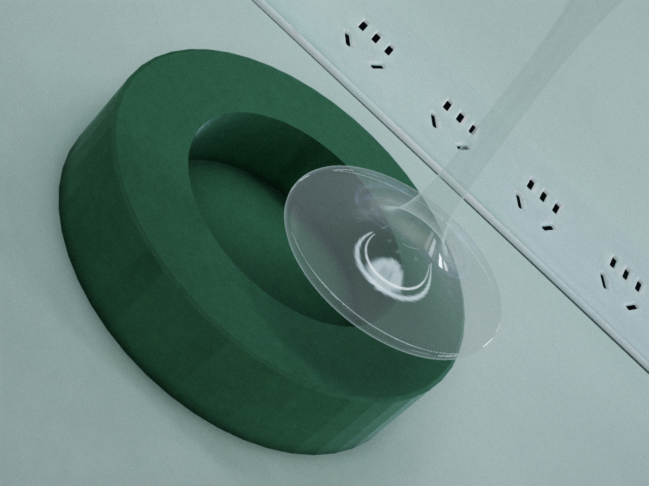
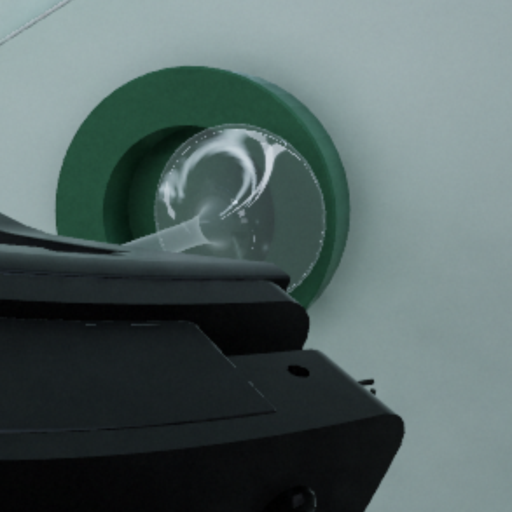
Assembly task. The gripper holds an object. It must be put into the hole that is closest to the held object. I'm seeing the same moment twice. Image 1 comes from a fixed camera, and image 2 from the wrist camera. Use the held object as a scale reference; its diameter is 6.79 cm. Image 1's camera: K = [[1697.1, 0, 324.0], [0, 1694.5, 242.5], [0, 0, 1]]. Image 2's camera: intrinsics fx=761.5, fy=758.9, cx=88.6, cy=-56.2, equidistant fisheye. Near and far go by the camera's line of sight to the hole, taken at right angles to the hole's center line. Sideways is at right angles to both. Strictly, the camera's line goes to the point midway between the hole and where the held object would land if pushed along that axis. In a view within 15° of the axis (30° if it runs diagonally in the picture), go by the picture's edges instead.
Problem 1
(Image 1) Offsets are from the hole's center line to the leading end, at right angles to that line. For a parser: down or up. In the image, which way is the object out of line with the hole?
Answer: down

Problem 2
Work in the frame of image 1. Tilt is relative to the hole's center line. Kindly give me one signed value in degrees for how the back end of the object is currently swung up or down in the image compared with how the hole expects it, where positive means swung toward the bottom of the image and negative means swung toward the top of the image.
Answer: -8°
